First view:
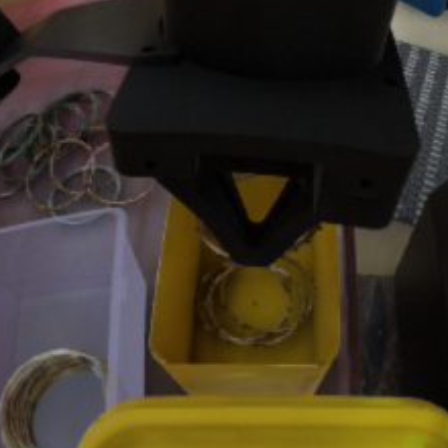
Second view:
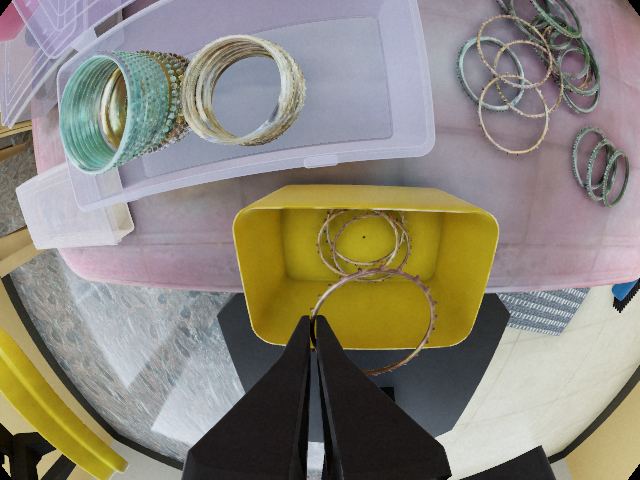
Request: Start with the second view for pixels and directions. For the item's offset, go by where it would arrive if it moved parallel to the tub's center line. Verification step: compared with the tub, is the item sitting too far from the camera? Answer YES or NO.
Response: YES
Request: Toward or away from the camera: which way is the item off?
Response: Away from the camera
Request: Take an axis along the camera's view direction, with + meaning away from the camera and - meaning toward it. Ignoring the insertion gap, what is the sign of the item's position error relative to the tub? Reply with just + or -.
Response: +
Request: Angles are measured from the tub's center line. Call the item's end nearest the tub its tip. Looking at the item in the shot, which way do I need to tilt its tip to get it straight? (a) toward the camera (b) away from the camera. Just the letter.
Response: a
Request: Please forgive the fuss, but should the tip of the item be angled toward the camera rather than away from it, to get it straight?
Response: Yes
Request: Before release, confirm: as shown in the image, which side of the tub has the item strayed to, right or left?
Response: Right
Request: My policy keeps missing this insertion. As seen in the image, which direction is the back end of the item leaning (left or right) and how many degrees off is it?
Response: Right, 8 degrees
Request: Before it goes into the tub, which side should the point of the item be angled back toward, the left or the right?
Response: It should be angled back toward the right.
